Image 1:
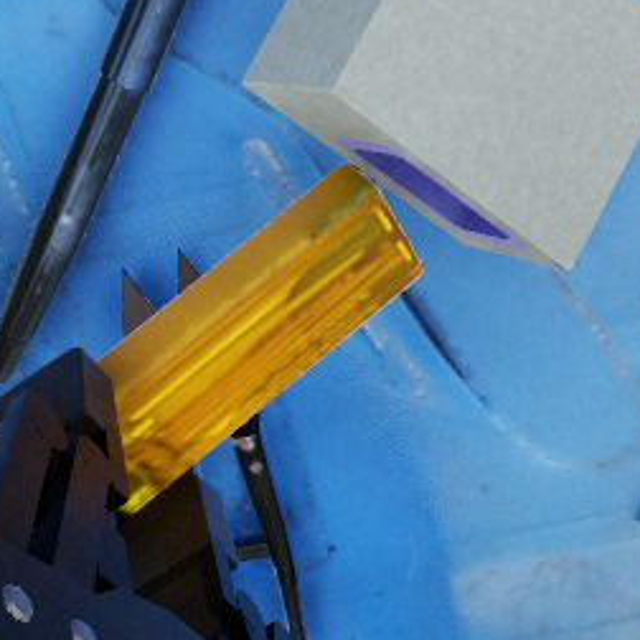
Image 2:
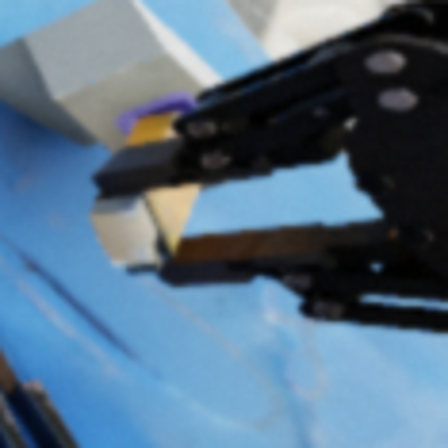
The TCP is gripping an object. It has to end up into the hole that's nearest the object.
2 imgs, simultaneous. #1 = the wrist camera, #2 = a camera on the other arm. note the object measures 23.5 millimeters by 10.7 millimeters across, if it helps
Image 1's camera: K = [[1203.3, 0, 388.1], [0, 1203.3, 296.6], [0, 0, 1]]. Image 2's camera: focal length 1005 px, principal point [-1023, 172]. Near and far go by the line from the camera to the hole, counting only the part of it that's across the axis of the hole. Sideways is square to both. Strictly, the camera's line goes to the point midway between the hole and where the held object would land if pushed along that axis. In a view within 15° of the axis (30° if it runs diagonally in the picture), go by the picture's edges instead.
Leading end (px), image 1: [388, 216]
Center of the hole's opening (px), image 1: [432, 195]
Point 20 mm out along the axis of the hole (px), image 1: [377, 297]
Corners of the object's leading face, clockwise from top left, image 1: [345, 156], [378, 182], [429, 273], [397, 245]
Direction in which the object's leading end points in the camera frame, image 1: [0.76, -0.63, 0.14]
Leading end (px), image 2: [172, 143]
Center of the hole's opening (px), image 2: [182, 137]
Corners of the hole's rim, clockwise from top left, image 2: [123, 122], [184, 97], [243, 154], [180, 176]
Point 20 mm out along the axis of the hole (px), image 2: [202, 170]
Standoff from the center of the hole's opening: 0.70 cm
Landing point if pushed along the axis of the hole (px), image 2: [165, 132]
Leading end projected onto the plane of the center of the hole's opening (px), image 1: [408, 180]
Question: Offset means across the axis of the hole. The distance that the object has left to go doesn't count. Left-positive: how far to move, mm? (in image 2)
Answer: -2.8 mm
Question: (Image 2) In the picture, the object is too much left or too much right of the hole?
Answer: Too much left
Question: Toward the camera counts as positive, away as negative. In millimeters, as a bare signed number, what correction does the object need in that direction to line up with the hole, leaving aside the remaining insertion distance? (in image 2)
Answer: -4.1
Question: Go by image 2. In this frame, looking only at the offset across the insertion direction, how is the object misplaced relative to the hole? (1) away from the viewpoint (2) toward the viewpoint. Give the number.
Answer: 2
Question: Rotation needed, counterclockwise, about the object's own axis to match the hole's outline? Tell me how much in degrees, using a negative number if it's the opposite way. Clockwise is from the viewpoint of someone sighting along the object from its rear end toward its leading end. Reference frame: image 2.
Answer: +13
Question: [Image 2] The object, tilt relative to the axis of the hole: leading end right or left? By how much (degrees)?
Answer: Right, 14°
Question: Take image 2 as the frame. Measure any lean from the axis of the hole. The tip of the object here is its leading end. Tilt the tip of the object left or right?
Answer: Left
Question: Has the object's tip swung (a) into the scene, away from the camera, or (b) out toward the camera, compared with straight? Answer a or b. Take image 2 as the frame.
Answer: a
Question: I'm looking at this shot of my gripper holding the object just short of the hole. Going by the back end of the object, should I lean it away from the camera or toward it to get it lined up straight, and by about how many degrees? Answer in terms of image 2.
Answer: Away from the camera, 17°
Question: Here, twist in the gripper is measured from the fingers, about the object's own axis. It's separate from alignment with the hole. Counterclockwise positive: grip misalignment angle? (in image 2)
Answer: -8°
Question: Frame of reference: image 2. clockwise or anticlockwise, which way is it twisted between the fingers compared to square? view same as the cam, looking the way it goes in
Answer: clockwise
